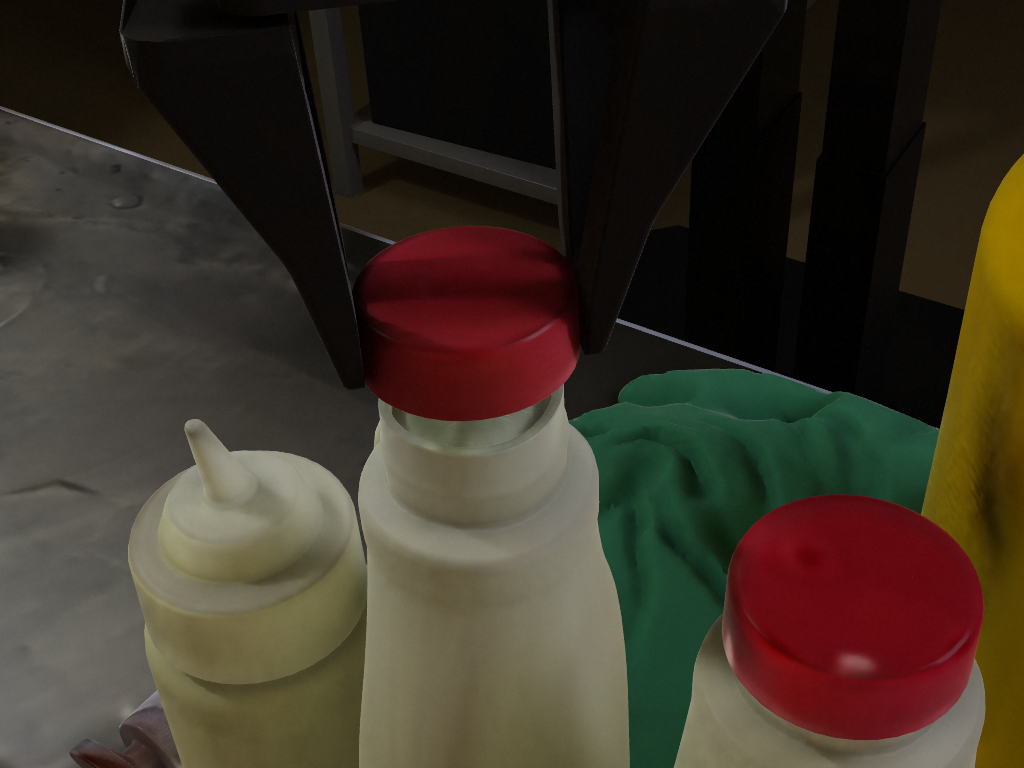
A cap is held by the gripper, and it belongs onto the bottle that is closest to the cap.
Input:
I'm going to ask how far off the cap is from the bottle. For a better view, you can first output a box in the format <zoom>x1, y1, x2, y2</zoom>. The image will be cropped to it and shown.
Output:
<zoom>270, 170, 660, 560</zoom>
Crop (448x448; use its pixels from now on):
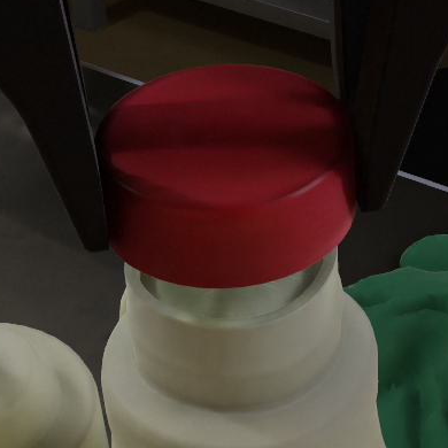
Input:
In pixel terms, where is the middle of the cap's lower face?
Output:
[228, 206]
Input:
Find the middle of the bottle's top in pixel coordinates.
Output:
[227, 252]
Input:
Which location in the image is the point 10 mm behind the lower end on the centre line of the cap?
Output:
[223, 151]
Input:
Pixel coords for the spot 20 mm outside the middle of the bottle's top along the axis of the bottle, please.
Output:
[218, 149]
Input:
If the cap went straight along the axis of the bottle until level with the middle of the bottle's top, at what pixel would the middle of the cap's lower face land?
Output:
[233, 266]
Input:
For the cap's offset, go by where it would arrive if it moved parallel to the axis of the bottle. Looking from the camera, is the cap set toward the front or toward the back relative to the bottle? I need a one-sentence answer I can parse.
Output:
It is set toward the front.
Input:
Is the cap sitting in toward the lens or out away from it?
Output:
in
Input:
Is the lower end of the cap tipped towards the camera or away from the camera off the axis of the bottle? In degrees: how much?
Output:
2° towards
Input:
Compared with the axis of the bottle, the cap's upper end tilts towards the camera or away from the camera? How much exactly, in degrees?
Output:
2° away
